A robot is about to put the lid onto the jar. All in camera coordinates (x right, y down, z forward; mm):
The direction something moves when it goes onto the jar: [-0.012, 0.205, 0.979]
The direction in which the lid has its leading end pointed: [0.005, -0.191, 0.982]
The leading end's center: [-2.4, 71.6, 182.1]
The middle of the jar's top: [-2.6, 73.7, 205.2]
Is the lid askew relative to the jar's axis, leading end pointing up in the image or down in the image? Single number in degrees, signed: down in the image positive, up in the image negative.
-23
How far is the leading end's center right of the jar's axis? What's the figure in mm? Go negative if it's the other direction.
-0.1
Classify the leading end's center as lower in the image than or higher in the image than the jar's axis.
Lower
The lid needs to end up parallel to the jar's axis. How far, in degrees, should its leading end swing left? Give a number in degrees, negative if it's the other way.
1
